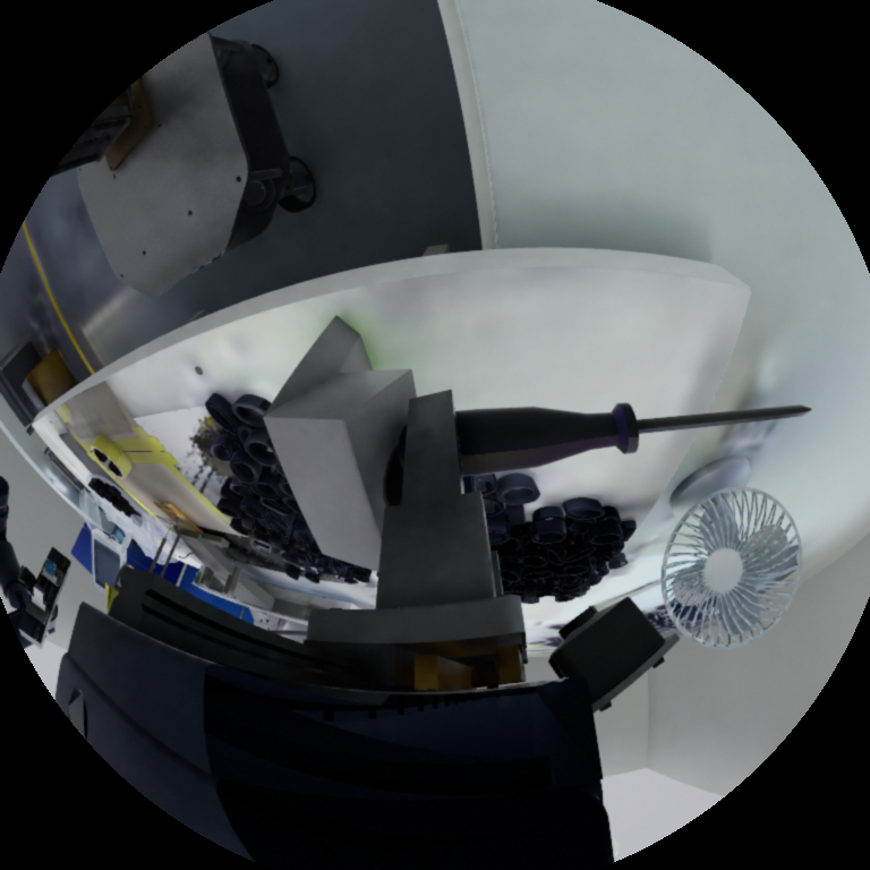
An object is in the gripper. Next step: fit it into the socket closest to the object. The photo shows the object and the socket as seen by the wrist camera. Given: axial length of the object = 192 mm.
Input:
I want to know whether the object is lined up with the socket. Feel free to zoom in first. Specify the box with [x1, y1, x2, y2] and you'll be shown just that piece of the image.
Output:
[230, 230, 620, 620]
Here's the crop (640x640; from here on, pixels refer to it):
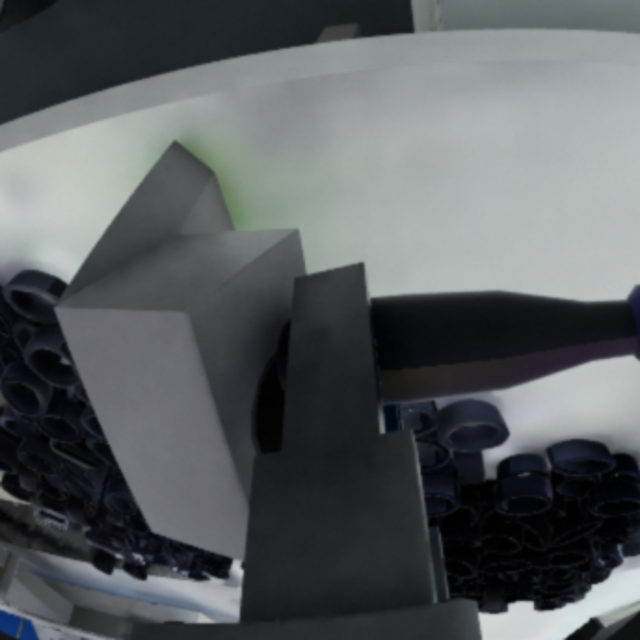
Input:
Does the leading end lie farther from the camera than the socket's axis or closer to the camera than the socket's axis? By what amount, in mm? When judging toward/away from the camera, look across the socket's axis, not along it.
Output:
1.6 mm closer
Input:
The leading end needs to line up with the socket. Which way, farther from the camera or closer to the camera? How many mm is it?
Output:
1.6 mm farther
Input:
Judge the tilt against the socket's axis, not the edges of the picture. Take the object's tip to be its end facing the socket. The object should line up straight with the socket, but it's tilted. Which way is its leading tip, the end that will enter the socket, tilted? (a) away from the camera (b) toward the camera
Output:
b
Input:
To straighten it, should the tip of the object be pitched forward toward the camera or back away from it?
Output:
The tip should be pitched back away from the camera.
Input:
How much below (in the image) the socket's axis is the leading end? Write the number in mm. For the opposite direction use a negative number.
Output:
-12.4
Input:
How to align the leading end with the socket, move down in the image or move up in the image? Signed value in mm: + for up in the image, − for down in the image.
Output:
-12.4
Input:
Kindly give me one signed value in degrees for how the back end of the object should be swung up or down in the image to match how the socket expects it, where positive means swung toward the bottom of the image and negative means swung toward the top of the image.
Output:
+8°
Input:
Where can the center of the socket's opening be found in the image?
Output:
(286, 406)
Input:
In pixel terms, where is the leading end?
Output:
(292, 358)
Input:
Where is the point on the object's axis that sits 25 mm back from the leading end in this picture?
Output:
(388, 351)
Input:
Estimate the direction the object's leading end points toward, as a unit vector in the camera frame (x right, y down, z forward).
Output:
[-0.94, 0.09, 0.33]
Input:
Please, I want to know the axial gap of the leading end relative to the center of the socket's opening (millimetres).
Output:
1.3
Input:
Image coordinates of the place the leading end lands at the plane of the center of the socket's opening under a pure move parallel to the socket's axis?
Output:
(288, 358)
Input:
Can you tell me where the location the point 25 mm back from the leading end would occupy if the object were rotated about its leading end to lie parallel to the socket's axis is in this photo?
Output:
(386, 366)
